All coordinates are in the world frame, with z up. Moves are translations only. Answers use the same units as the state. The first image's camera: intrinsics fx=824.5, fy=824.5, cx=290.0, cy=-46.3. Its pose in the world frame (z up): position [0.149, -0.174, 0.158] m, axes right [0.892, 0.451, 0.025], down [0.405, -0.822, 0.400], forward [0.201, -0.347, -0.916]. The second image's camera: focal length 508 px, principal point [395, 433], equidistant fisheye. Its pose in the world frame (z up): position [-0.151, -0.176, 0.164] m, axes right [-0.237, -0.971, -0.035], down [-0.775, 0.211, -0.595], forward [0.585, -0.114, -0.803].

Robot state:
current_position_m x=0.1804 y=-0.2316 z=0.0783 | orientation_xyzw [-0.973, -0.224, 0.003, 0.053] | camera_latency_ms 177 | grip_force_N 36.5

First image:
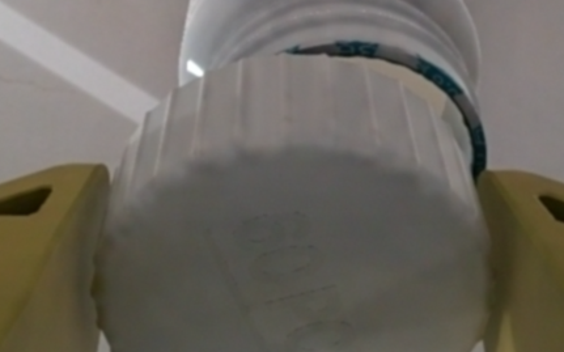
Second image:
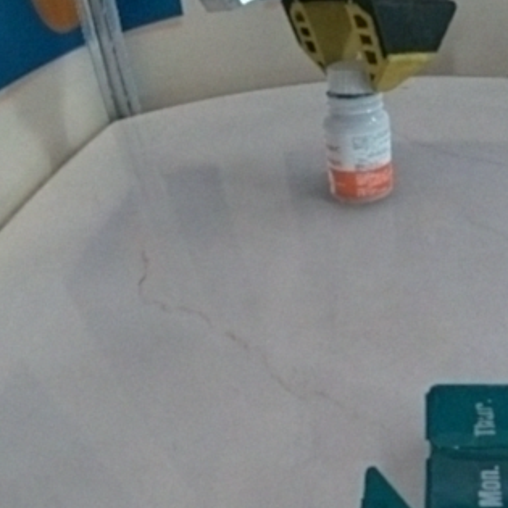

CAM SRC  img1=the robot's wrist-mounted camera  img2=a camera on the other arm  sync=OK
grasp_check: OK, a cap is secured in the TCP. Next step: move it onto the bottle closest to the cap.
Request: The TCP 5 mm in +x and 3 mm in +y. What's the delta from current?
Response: x=0.0050 y=0.0030 z=0.0000
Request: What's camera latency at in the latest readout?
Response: 177 ms
